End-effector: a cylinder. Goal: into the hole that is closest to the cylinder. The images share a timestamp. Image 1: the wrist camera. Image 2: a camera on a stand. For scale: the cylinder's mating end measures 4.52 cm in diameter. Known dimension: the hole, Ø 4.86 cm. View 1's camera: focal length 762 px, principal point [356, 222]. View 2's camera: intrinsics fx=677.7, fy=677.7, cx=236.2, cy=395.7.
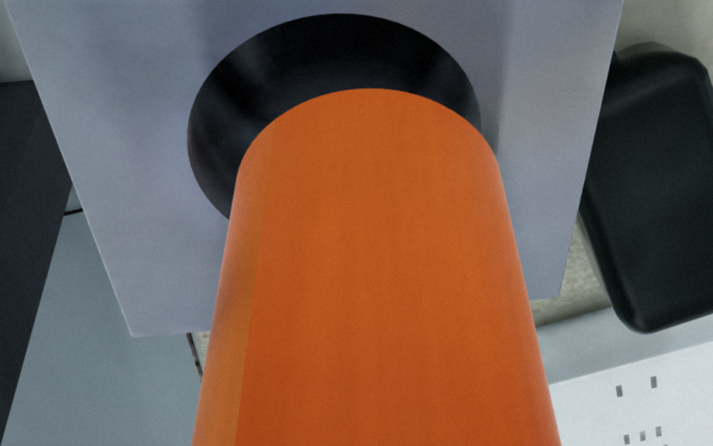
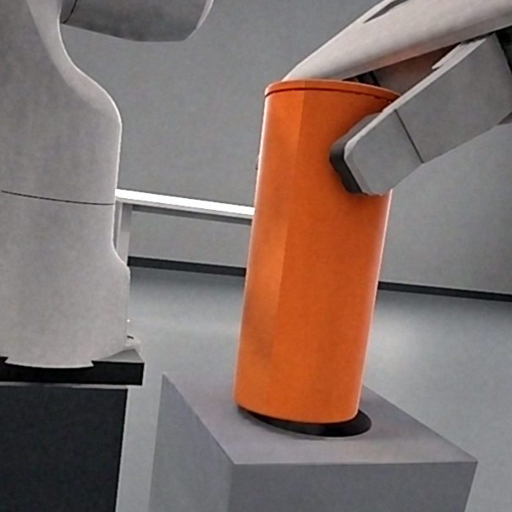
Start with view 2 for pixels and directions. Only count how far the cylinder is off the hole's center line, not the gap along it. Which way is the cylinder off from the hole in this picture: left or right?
left

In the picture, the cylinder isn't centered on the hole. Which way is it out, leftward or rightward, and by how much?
Leftward, 5 mm

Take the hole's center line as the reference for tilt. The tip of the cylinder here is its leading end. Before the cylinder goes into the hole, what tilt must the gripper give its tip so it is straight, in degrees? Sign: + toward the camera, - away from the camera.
-5°

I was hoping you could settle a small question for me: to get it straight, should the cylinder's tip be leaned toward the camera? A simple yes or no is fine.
No

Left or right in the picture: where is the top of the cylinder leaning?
Left

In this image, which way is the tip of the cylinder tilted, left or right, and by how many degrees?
Right, 3 degrees

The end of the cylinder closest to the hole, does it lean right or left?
It leans right.

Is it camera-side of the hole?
Yes.

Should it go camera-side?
No.
